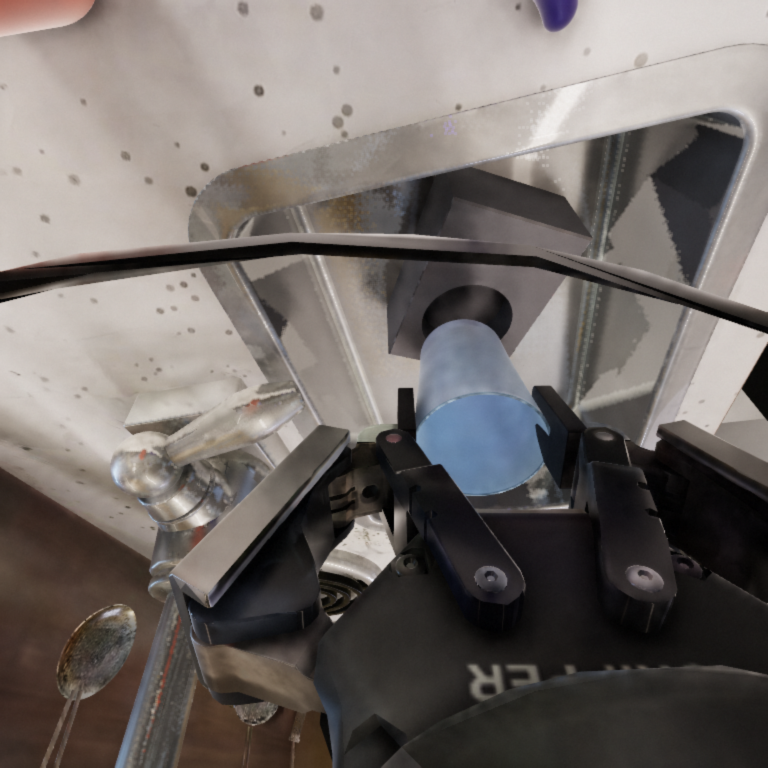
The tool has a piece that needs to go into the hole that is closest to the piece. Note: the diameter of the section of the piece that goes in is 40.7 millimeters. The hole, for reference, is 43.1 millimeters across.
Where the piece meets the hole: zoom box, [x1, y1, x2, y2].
[360, 160, 670, 470]
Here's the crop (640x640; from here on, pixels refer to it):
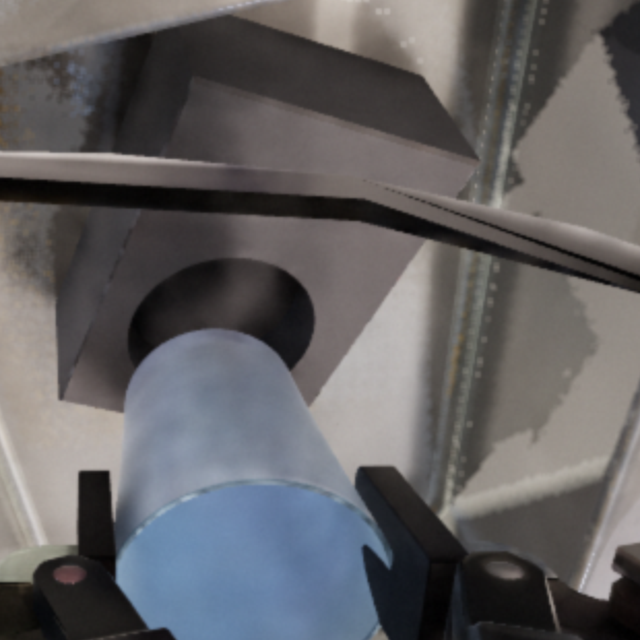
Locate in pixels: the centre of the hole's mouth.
[220, 335]
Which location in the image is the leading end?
[208, 402]
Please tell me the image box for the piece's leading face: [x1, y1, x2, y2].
[124, 326, 293, 471]
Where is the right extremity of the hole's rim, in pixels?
[314, 313]
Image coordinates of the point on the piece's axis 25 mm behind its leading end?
[220, 462]
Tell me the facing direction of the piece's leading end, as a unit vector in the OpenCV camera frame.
[0.04, -0.55, 0.83]
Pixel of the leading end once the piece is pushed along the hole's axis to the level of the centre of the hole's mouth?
[201, 370]
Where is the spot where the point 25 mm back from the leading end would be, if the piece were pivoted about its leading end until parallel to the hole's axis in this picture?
[224, 483]
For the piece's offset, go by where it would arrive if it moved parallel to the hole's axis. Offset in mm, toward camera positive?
-9 mm
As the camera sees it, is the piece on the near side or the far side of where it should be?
the far side
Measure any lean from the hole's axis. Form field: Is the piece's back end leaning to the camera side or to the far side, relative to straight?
The back end leans 13.9° to the camera side.
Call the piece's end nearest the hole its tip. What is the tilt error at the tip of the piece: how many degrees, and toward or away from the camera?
13.9° away from the camera
